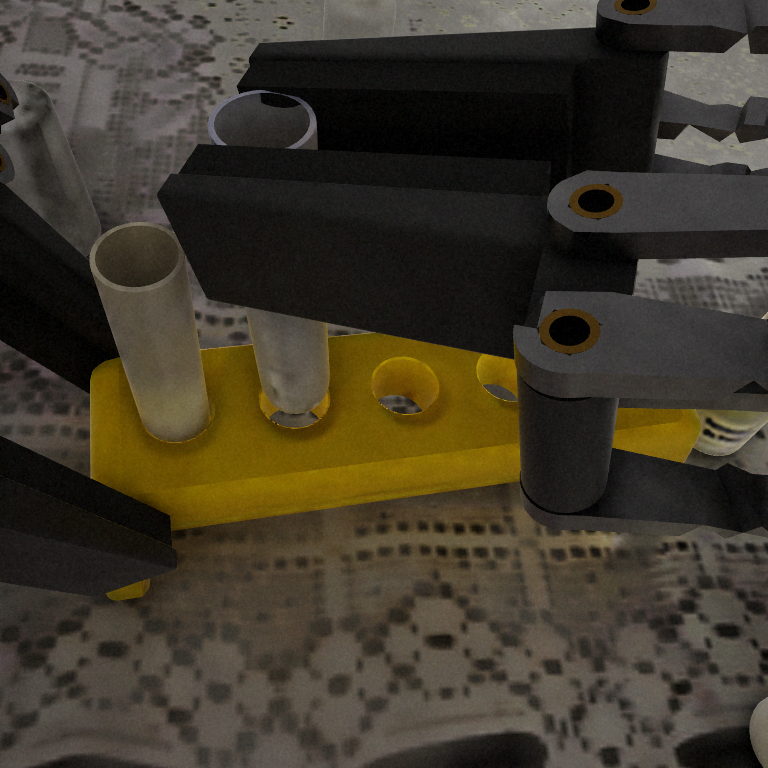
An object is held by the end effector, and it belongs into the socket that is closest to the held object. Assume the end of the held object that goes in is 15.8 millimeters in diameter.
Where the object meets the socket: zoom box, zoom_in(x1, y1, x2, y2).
zoom_in(220, 280, 400, 460)
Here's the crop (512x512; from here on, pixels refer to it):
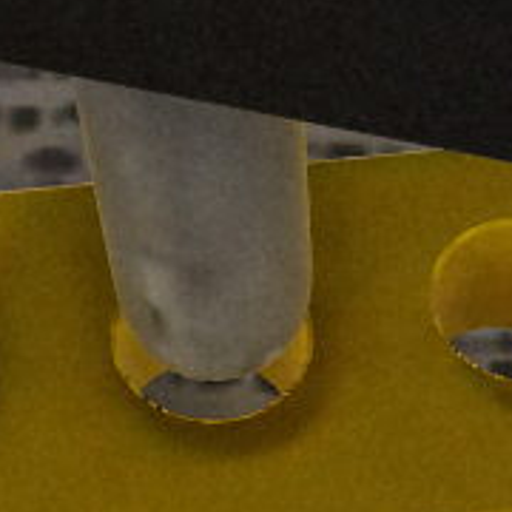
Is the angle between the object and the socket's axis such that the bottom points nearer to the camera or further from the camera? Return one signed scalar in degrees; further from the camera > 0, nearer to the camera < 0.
-2.2
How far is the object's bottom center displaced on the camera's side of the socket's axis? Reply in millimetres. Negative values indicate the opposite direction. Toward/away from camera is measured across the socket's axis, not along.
-0.2
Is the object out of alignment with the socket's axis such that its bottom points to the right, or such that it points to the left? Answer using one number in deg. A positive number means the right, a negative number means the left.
5.3
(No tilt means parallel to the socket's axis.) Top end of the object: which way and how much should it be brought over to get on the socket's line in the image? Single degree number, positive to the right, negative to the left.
5.3°
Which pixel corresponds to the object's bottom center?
(219, 323)
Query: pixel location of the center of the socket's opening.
(212, 334)
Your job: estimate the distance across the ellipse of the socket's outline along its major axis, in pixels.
192
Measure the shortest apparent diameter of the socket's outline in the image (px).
161
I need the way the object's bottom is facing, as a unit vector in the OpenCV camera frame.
[-0.02, 0.57, 0.82]
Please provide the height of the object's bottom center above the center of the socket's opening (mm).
1.4
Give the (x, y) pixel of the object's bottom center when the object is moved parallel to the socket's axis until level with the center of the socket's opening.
(219, 332)
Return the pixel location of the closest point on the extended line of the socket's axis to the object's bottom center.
(213, 325)
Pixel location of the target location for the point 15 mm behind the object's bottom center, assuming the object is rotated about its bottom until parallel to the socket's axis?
(223, 221)
